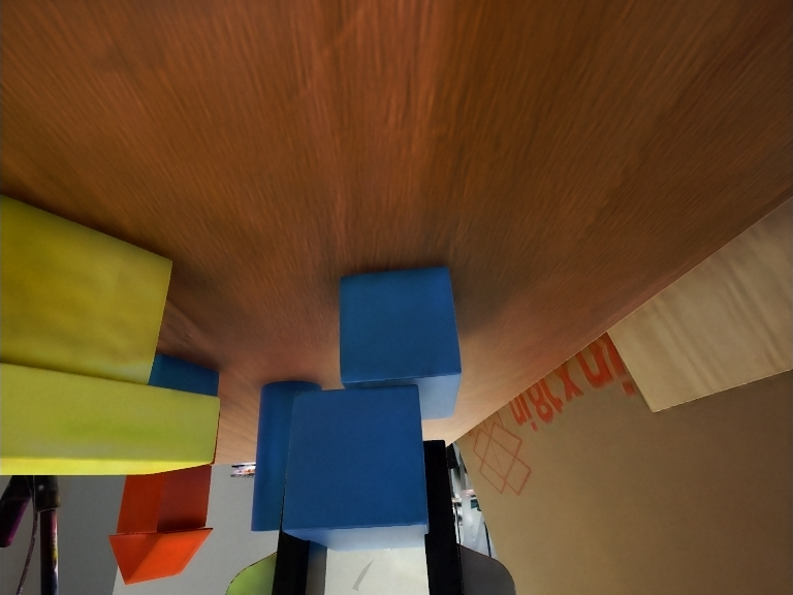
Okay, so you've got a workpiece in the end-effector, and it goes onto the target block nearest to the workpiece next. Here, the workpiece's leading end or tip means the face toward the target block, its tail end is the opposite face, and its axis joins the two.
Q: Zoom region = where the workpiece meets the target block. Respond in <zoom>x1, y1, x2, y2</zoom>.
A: <zoom>160, 245, 510, 595</zoom>
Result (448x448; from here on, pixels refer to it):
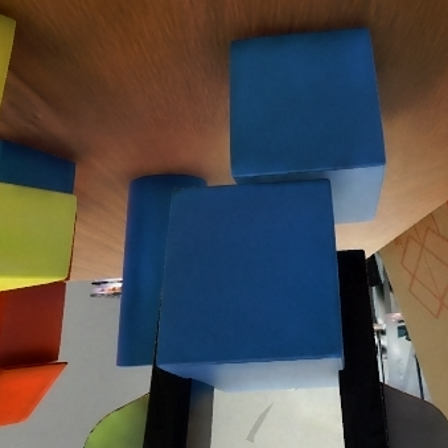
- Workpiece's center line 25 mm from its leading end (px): (270, 356)
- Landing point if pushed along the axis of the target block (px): (269, 209)

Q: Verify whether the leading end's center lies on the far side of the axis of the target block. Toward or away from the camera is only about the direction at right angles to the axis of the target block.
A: Yes

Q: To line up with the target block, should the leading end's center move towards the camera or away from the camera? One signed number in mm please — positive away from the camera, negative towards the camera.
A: -2.4
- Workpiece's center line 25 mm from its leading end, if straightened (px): (274, 357)
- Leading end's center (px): (269, 232)
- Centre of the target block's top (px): (317, 204)
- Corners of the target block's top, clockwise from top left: (227, 177), (389, 164), (375, 221), (271, 229)

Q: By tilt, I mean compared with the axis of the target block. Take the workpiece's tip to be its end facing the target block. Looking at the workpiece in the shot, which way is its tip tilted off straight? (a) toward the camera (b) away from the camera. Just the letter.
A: b

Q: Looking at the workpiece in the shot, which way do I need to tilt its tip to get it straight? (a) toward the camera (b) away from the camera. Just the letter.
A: a

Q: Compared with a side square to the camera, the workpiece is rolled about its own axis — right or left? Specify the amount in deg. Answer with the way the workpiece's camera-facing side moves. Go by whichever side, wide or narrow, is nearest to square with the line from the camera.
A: Left, 6.5°
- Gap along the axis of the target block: 5.1 mm
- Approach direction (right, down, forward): [-0.06, -0.90, 0.43]

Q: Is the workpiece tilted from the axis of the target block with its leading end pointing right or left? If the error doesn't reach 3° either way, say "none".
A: none
